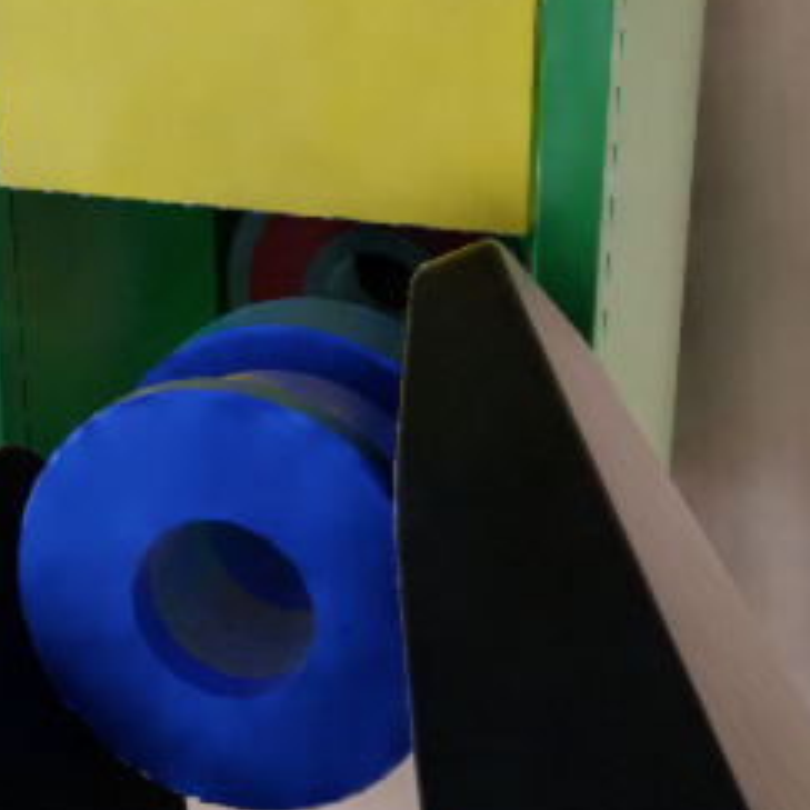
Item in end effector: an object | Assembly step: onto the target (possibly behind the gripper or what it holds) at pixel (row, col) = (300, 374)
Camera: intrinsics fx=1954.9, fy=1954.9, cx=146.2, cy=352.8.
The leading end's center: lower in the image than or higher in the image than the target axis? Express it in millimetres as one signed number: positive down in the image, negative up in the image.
0.5
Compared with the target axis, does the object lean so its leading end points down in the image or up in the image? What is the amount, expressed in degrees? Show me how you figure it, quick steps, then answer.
Leading end at (324, 490)
10 mm back along its center line: (254, 572)
If it were straight, that would be at (258, 589)
The difference has a component of 15.5 px up in the image
At about 19.18 px/mm, that's 15.5 / 19.18 = 0.8 mm
Its rear end leans asin(0.8 / 10) = 5° that way, so its leading end points down in the image
So: 5° down
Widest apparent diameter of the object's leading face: 408 px
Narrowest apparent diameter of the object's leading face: 354 px
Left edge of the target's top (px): (223, 277)
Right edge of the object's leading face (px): (525, 530)
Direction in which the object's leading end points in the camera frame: [0.39, -0.31, 0.87]
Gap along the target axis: 22.8 mm
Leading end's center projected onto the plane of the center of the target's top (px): (438, 318)
